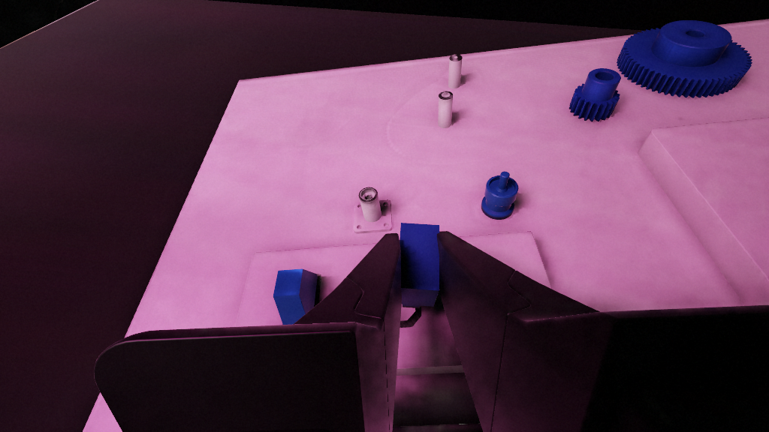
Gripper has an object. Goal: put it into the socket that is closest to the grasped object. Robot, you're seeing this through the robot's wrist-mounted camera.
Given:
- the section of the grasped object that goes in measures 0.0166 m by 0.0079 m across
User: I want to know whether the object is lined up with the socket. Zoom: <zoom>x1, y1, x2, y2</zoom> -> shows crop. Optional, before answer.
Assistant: <zoom>320, 200, 470, 350</zoom>
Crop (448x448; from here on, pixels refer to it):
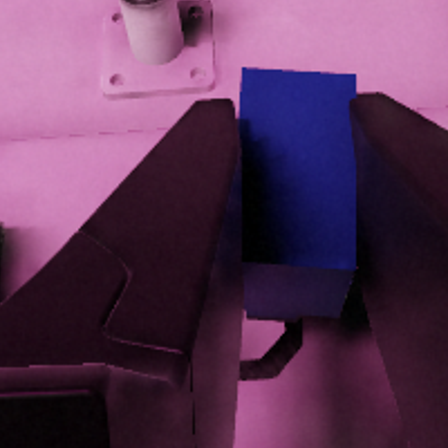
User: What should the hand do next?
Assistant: Swing the object's upper end 4.2° to the left and 7.3° away from the viewer, pivoting on its bottom. Twist it 6.5° anticlockwise, as seen from its upper end. Move the object 5 mm to the left and 2 mm toward the viewer. Then slide it straight in.
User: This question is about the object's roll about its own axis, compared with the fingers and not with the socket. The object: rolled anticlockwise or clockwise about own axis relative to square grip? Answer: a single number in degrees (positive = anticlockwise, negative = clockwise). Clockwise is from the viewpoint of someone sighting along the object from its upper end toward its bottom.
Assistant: -6.9
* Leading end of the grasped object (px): (281, 253)
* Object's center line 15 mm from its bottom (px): (288, 207)
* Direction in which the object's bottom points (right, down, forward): [0.02, 0.51, 0.86]
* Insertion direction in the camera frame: [0.11, 0.61, 0.79]
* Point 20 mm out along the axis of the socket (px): (229, 209)
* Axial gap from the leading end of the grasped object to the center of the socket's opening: 4 mm
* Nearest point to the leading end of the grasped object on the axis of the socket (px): (240, 274)
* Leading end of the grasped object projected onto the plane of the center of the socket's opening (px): (283, 267)
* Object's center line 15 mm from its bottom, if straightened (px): (276, 192)
